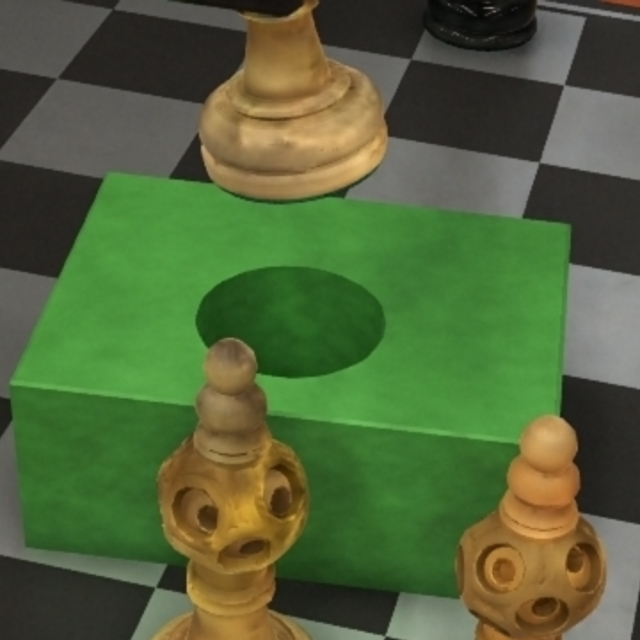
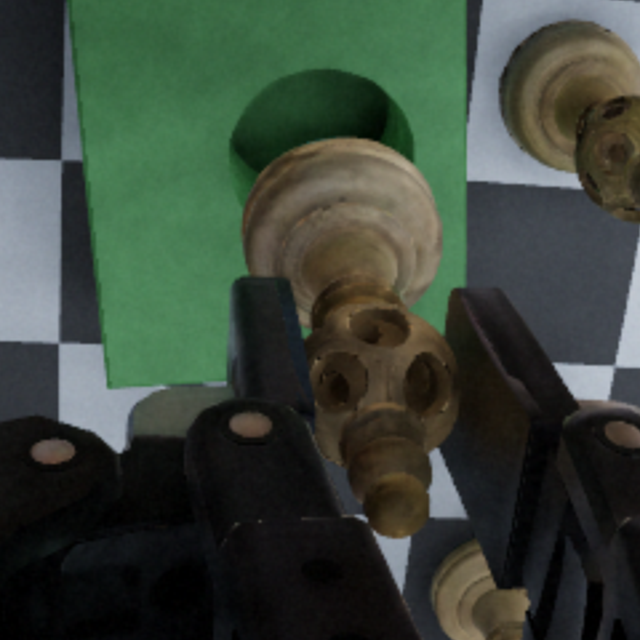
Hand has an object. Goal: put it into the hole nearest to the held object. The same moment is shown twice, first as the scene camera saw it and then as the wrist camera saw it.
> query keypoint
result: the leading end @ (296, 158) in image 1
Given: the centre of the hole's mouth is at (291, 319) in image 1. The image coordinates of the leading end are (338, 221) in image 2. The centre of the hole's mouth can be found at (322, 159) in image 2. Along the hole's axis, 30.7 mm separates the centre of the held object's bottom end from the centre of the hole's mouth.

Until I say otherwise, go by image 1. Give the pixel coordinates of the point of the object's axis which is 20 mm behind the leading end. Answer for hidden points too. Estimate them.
(281, 40)
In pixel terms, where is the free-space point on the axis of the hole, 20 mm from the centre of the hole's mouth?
(294, 218)
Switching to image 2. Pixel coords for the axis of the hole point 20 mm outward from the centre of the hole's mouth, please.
(334, 197)
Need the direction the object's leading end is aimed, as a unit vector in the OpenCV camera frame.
[-0.02, -0.59, 0.81]
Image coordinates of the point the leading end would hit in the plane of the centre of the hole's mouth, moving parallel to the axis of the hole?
(319, 159)
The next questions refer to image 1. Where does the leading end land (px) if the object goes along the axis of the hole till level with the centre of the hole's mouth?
(292, 318)
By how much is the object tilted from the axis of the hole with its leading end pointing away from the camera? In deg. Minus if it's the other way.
-2
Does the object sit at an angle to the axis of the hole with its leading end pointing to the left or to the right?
Right
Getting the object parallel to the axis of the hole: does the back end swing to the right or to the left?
Right
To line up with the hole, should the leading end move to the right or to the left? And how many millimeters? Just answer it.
Left, 0.1 mm
